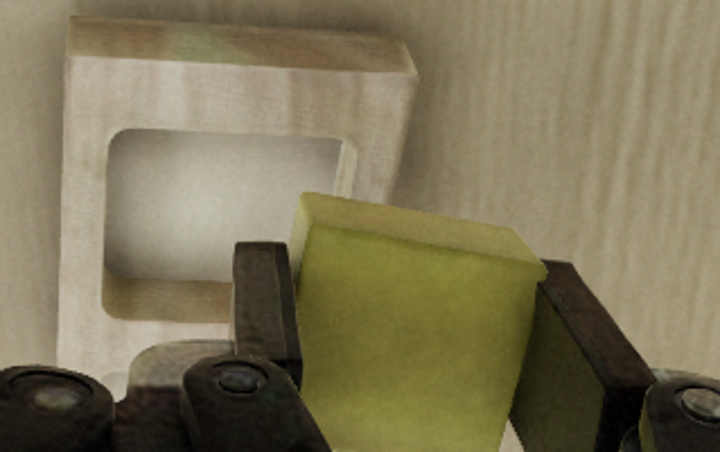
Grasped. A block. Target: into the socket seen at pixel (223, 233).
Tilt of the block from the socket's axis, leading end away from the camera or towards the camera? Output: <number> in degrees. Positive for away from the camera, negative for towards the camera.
18.7
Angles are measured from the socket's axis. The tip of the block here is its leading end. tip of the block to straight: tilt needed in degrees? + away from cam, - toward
-18.7°
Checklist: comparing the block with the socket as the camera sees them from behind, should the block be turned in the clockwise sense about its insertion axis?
No
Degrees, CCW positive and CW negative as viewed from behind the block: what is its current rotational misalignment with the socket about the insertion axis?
-5.5°
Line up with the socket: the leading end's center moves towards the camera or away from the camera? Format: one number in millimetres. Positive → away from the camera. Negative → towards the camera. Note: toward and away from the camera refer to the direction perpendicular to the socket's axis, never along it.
1.8
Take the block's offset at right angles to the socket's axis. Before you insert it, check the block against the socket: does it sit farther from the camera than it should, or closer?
Closer
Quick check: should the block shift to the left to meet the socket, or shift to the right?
It should shift to the left.
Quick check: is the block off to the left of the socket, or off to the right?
It's off to the right.
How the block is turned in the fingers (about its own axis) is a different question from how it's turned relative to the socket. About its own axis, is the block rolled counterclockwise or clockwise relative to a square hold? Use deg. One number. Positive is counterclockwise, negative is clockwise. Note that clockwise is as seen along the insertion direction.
-7.3
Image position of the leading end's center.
(384, 308)
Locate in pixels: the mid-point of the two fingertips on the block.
(391, 312)
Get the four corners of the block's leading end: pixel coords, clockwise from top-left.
(299, 187), (517, 227), (465, 423), (257, 386)
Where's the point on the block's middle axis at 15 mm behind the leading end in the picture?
(401, 349)
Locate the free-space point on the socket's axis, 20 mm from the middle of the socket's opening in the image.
(233, 311)
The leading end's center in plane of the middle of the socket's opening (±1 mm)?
No
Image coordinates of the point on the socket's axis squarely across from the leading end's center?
(237, 345)
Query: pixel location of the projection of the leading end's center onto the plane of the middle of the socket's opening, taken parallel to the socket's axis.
(353, 199)
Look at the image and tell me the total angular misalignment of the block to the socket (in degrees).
18.7°
